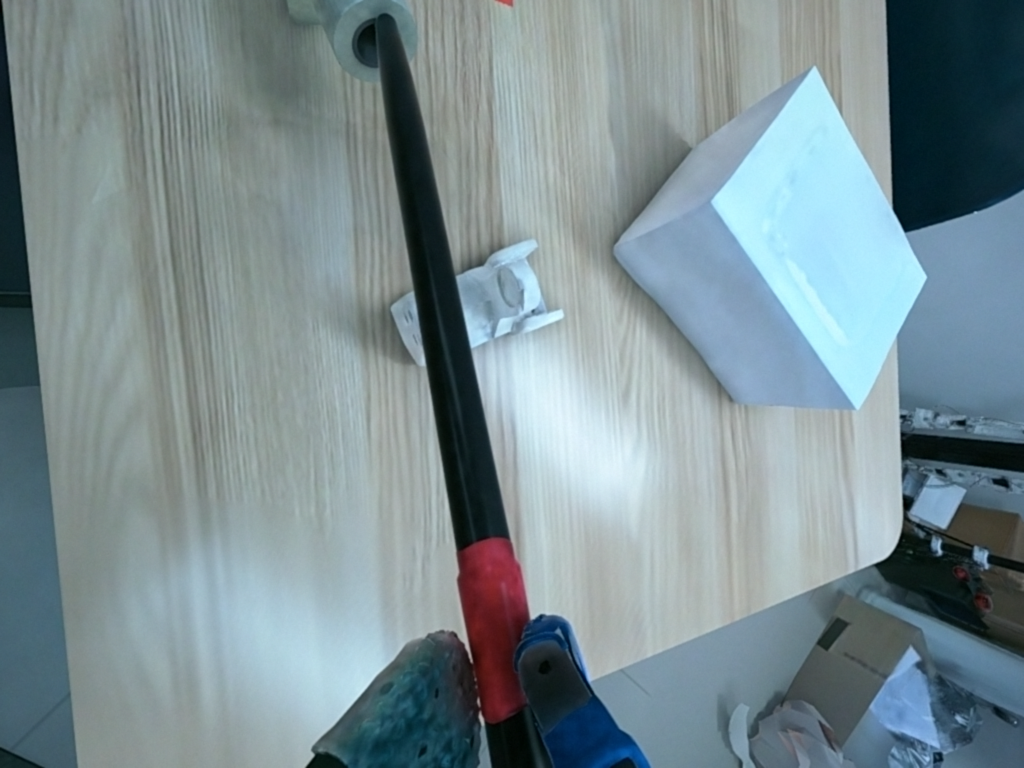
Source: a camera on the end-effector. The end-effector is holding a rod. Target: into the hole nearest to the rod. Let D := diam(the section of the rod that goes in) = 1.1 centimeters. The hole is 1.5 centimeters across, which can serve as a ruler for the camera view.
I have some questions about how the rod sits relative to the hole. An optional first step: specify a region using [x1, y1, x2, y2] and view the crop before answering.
[320, 0, 480, 160]
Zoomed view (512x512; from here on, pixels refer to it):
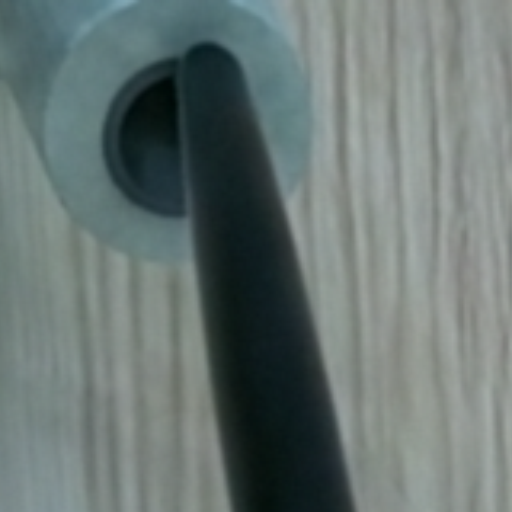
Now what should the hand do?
Tilt the rod's tail end 9 degrees right and 16 degrees to the far side, pivoting on its leading end. Move the rod 0.60 cm left and 0.64 cm to the far side. Then slide it straight in.
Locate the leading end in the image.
x=210, y=69
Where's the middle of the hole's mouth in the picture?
x=183, y=141
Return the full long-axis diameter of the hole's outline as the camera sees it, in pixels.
133
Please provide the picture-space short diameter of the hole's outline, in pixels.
127
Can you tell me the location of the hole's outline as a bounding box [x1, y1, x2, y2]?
[117, 73, 247, 204]
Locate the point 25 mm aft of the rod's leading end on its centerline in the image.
x=239, y=225
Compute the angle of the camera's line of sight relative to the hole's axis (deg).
44
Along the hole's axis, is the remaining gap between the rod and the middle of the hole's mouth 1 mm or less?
yes
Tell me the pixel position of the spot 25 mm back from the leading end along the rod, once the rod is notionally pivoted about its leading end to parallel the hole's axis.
x=300, y=271
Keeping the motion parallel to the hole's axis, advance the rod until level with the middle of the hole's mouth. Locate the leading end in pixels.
x=208, y=65
